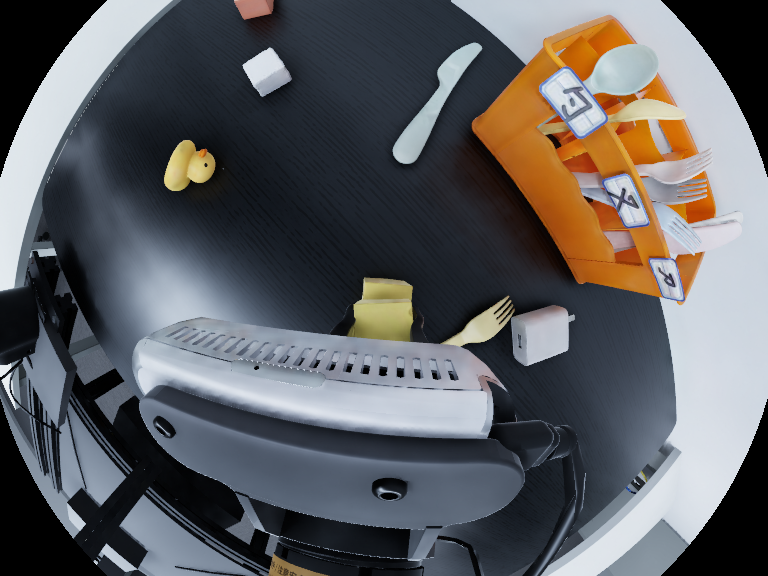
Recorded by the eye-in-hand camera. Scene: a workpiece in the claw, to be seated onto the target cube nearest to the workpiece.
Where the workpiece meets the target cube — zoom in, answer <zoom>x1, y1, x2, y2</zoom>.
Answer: <zoom>320, 260, 450, 390</zoom>
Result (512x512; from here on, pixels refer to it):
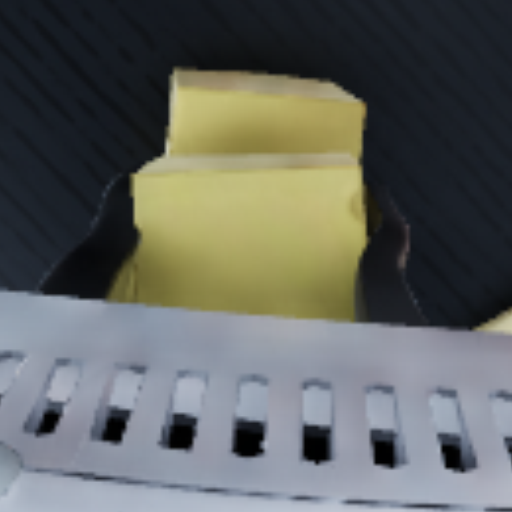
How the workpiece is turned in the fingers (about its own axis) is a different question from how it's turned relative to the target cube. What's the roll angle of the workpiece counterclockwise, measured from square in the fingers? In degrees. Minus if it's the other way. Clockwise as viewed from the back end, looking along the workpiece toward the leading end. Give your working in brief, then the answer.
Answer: Across its leading end, its midline runs from x=162, y=249 to x=356, y=245
Square in the fingers, that would run from x=163, y=237 to x=355, y=256
So it's rolled about 7° counterclockwise
Answer: 7
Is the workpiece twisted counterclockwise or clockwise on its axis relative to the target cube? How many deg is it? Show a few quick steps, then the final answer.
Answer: Across its leading end, its midline runs from x=162, y=249 to x=356, y=245
Matched to the target cube, that would run from x=163, y=236 to x=355, y=257
So it's rolled about 7° counterclockwise
Answer: 7 deg counterclockwise
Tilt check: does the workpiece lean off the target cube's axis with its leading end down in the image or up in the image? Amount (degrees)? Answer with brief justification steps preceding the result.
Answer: Leading end at x=259, y=247
30 mm back along its center line: x=254, y=279
If it were straight, that would be at x=273, y=299
The difference has a component of 20.0 px up in the image
At about 6.38 px/mm, that's 20.0 / 6.38 = 3.1 mm
Its back end leans asin(3.1 / 30) = 6° that way, so its leading end points down in the image
Answer: 6 deg down
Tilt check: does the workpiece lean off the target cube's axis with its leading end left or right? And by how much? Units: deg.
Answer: 5 deg right
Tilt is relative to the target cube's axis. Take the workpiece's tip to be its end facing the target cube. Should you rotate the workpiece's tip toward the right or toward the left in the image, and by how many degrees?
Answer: Toward the left, 5°
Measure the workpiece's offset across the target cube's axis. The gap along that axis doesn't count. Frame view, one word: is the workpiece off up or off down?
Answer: down
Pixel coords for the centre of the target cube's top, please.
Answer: x=262, y=188
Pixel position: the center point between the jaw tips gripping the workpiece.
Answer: x=263, y=221
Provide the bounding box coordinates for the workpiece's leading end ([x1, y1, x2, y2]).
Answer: [159, 151, 357, 340]
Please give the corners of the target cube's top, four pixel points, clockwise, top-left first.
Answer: x=175, y=84, x=368, y=103, x=344, y=287, x=158, y=271
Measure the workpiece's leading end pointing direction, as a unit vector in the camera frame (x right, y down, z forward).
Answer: [0.03, -0.03, 1.00]
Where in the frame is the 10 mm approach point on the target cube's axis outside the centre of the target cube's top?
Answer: x=266, y=200
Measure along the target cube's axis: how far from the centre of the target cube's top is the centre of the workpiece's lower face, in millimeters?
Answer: Can't tell exactly from nearly end-on: probably 0 to 10 mm. A side view would help.
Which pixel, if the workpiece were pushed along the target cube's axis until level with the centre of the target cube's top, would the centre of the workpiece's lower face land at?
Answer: x=257, y=240
